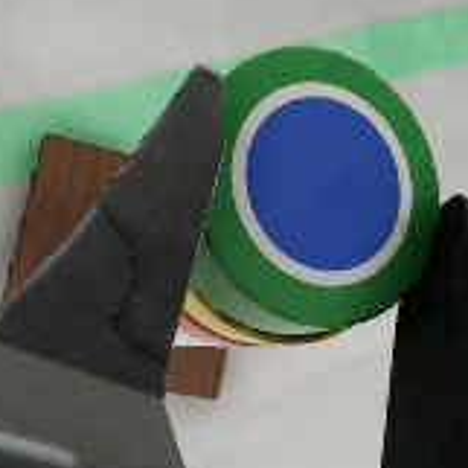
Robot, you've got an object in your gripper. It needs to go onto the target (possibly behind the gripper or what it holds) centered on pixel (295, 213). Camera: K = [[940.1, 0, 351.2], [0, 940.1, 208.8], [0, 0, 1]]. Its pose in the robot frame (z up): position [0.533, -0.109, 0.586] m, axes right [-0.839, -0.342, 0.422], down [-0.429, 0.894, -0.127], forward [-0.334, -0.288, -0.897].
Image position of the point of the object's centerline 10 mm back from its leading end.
(316, 187)
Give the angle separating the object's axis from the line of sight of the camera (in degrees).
29.6 degrees
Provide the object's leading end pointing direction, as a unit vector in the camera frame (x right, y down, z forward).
[-0.52, 0.18, 0.84]
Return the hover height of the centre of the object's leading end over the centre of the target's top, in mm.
3 mm
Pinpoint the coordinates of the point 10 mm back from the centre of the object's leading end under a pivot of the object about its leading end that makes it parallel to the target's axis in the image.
(309, 190)
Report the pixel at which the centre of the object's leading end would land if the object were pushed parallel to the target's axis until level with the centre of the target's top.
(277, 202)
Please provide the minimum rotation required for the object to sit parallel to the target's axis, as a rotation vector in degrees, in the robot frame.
[-5, 5, 0]
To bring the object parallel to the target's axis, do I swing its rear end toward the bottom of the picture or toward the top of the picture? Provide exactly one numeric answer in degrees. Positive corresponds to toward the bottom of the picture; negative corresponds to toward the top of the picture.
+0.6
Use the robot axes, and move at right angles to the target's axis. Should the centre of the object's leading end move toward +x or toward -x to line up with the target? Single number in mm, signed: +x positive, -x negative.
-3
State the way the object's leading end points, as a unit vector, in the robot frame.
[0.08, 0.09, -0.99]
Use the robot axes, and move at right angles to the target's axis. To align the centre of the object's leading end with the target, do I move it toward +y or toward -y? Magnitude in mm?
0 mm
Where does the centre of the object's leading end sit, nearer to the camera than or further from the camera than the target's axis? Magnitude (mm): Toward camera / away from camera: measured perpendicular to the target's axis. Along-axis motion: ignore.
Nearer, 2 mm
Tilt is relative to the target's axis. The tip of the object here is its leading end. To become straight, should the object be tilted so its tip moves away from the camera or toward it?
It should be tilted so its tip moves away from the camera.
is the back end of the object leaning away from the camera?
yes
